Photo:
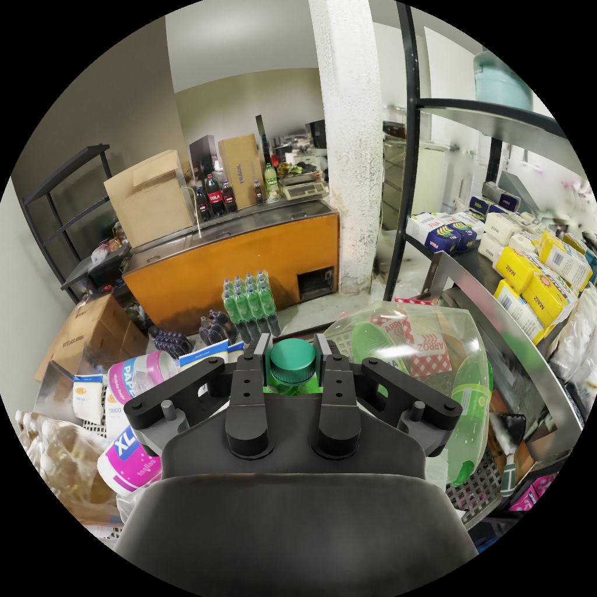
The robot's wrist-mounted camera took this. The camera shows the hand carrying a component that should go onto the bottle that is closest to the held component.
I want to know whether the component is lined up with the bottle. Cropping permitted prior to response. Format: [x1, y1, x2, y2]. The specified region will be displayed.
[220, 300, 340, 420]
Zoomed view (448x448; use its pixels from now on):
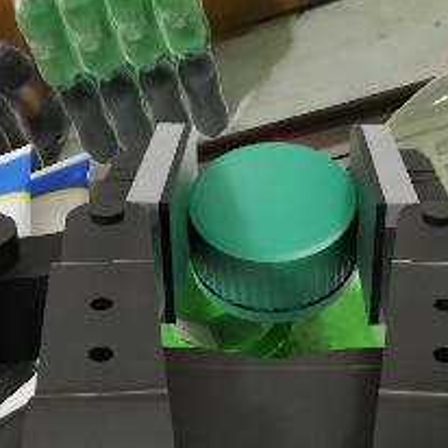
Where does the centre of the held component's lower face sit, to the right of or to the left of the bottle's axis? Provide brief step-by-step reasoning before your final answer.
Lower end at (274, 256), bottle at (209, 267)
Gap along the axis ≈ 5.8 mm
Pushed straight on, it lands at (278, 270)
Its miss has a component of 64.3 px to the right
Scale that way ≈ 5.09 px/mm
Offset = 64.3 / 5.09 = 12.6 mm
Final answer: right
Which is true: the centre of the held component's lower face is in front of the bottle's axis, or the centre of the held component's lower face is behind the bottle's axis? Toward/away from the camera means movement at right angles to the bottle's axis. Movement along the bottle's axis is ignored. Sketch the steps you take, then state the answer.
Lower end at (274, 256), bottle at (209, 267)
Gap along the axis ≈ 5.8 mm
Pushed straight on, it lands at (278, 270)
Its miss has a component of 24.6 px toward the viewer
Scale that way ≈ 4.44 px/mm
Offset = 24.6 / 4.44 = 5.5 mm
Final answer: in front
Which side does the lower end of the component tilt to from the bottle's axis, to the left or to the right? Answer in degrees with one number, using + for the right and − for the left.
-9
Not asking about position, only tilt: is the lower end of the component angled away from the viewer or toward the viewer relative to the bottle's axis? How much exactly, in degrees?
toward, 10 degrees
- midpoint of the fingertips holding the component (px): (273, 185)
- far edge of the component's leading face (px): (250, 200)
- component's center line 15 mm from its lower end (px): (272, 200)
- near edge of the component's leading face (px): (301, 319)
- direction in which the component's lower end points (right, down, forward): [0.01, 0.86, 0.51]
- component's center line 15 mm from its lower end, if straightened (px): (263, 216)
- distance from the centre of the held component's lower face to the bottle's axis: 13.8 mm
